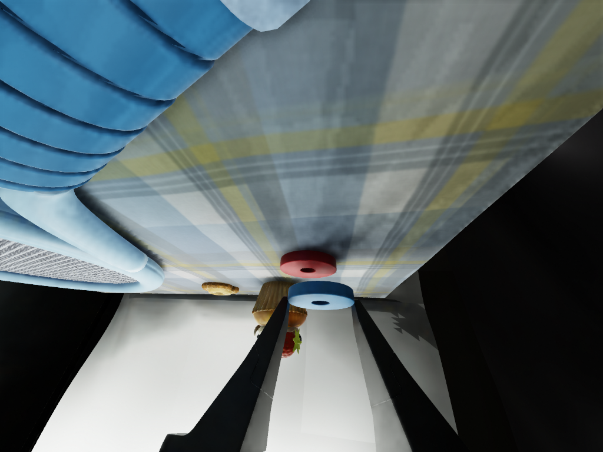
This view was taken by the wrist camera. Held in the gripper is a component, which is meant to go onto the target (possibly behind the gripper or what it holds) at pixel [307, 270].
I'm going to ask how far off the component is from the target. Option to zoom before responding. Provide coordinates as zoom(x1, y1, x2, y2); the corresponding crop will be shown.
zoom(230, 200, 400, 370)
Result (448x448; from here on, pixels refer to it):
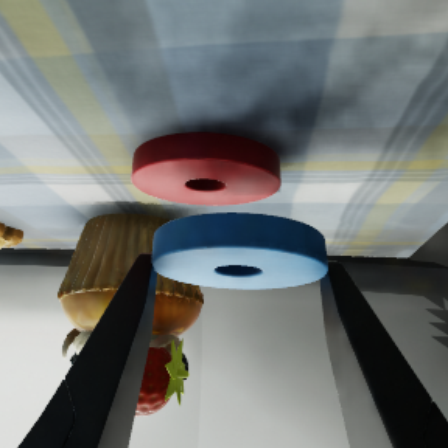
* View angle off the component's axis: 74 deg
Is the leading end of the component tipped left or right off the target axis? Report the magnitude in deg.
0 deg
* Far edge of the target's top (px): (206, 206)
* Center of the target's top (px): (205, 185)
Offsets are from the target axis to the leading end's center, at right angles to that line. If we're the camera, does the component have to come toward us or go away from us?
away from us
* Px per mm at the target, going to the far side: 1.0
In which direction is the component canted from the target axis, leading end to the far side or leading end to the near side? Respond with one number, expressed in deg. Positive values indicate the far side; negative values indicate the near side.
4
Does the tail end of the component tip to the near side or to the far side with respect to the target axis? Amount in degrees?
Near side, 4 deg
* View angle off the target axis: 73 deg
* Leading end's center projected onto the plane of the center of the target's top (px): (237, 177)
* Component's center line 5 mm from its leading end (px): (238, 259)
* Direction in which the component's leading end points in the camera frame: [0.05, -0.82, 0.57]
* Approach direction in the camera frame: [0.05, -0.86, 0.51]
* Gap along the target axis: 17 mm
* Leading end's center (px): (238, 239)
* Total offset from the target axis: 12 mm
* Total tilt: 4 deg
